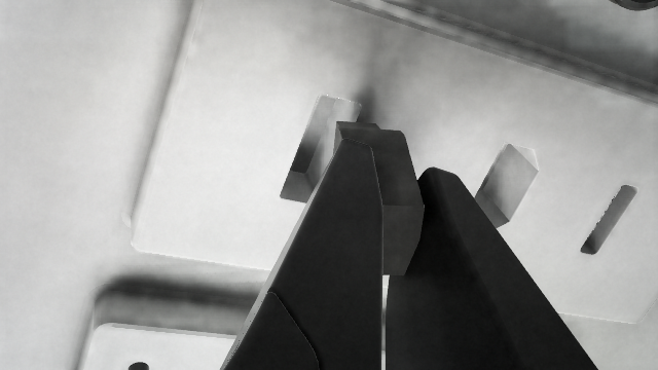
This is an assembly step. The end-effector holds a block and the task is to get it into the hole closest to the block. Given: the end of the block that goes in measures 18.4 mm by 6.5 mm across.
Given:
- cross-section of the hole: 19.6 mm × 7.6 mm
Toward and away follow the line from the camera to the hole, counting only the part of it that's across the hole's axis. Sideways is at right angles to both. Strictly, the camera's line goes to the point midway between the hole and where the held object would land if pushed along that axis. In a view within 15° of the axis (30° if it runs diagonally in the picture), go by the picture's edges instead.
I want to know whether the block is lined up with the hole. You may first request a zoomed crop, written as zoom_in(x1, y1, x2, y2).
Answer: zoom_in(180, 60, 480, 360)
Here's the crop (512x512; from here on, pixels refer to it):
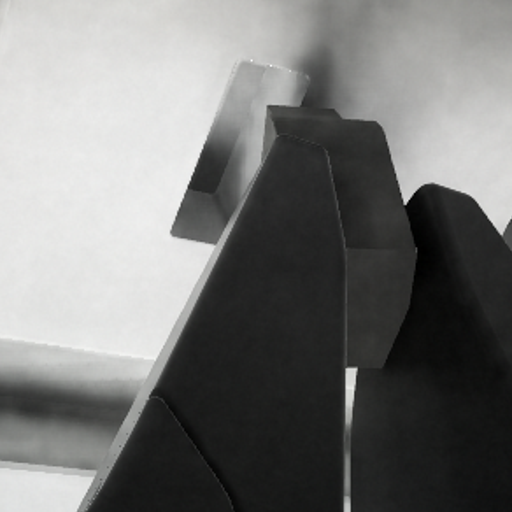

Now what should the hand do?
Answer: Tilt the block's back end 14° to the far side, pivoting on its leading end. Turn it 13° clockwise, as seen from its back end. Move the block 2.5 mm left and 5.0 mm to the near side. Then guide it straight in.
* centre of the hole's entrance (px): (239, 158)
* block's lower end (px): (290, 200)
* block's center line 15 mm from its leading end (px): (321, 256)
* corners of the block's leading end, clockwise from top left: (266, 104), (335, 108), (312, 290), (248, 287)
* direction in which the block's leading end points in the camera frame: [-0.14, -0.33, 0.93]
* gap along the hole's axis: 3.0 mm
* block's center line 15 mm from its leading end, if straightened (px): (339, 289)
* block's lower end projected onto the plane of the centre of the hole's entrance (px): (282, 184)
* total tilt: 14°
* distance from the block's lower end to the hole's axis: 5.6 mm
